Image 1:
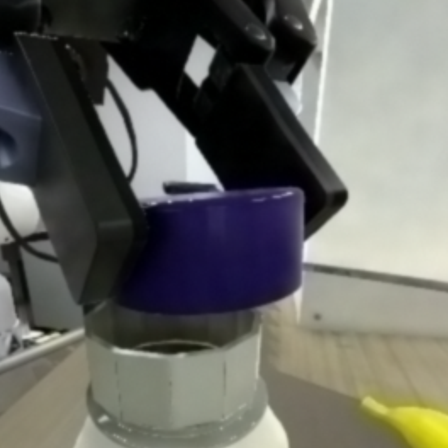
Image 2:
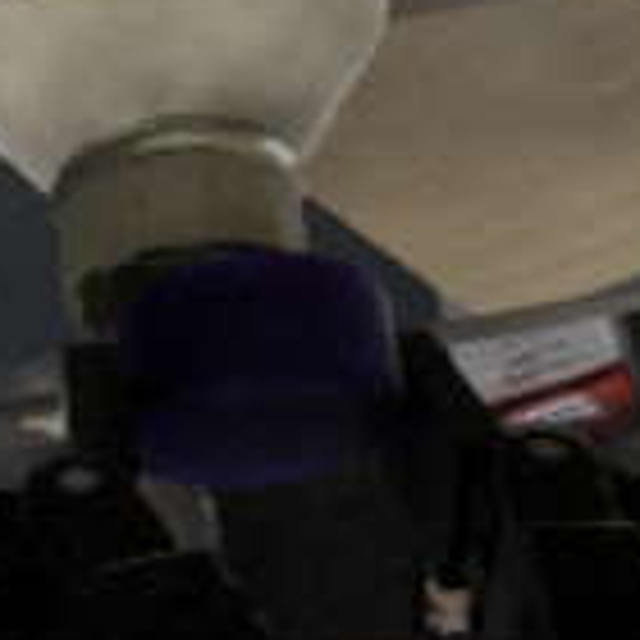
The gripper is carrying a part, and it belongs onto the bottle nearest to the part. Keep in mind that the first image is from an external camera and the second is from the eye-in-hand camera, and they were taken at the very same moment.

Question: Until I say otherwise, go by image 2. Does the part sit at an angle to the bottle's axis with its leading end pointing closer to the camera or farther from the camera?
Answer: Farther

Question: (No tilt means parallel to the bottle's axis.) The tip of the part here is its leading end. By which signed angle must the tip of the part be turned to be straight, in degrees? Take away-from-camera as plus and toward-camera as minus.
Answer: -4°
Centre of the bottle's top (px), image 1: [173, 314]
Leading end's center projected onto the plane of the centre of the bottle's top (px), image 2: [242, 293]
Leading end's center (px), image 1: [198, 283]
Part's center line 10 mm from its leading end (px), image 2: [255, 388]
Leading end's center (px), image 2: [247, 324]
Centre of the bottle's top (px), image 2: [190, 300]
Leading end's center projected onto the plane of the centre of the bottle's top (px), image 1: [199, 305]
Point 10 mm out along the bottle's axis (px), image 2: [198, 364]
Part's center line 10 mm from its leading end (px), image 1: [196, 235]
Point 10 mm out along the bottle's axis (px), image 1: [171, 266]

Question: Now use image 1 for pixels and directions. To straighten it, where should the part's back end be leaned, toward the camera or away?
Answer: It should be leaned toward the camera.

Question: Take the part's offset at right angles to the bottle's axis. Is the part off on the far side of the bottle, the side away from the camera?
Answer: Yes
